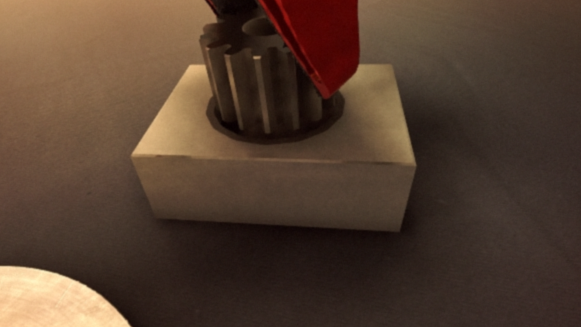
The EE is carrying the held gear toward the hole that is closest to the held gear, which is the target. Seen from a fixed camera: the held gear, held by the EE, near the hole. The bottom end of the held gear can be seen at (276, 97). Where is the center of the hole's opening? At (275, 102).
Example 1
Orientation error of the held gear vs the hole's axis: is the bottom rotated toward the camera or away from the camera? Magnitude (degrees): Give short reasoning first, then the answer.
If it were straight, the held gear would be seen about 60° from end-on
It's seen about 59° from end-on
Its tail end leans 60 - 59 = 1° toward the camera, so its bottom points away from the camera
Answer: Away, 1 degree

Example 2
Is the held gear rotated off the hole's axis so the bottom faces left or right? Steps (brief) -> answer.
Bottom at (276, 97)
20 mm back along its center line: (269, 41)
If it were straight, that would be at (272, 41)
The difference has a component of 2.8 px left
At about 3.18 px/mm, that's 2.8 / 3.18 = 0.9 mm
Its tail end leans asin(0.9 / 20) = 3° that way, so its bottom points right
Answer: Right
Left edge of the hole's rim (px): (213, 107)
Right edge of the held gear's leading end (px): (336, 90)
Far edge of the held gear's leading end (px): (274, 68)
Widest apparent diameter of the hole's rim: 122 px
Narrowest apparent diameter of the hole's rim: 64 px
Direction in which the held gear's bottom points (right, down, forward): [0.10, 0.72, 0.69]
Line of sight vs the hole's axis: 59 degrees
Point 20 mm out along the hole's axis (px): (271, 49)
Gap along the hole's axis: 3.4 mm
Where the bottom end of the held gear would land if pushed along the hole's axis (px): (276, 105)
